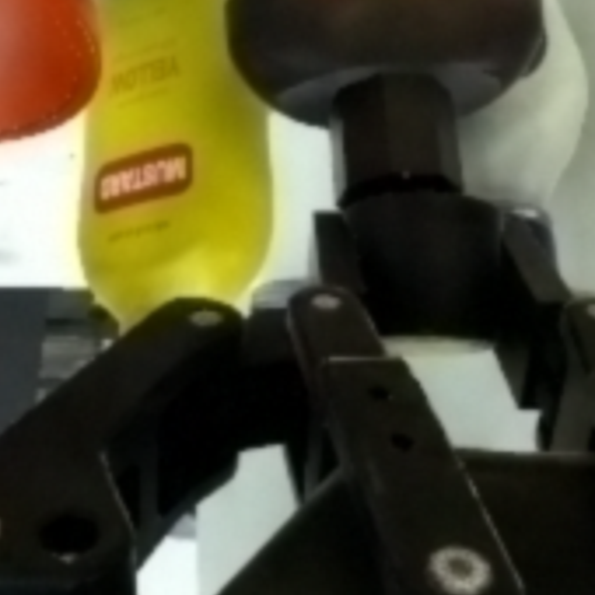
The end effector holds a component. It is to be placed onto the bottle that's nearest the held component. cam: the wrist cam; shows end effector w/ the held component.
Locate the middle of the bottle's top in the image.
[398, 198]
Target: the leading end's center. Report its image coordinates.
[420, 216]
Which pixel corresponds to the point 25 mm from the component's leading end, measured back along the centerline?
[422, 340]
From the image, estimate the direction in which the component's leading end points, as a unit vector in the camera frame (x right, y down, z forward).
[0.04, -0.96, 0.29]
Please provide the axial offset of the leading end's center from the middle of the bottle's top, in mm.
4.7 mm
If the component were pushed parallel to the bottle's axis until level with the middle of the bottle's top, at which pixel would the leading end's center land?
[418, 195]
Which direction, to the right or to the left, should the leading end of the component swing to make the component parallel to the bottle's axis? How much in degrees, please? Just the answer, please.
left, 4.9°
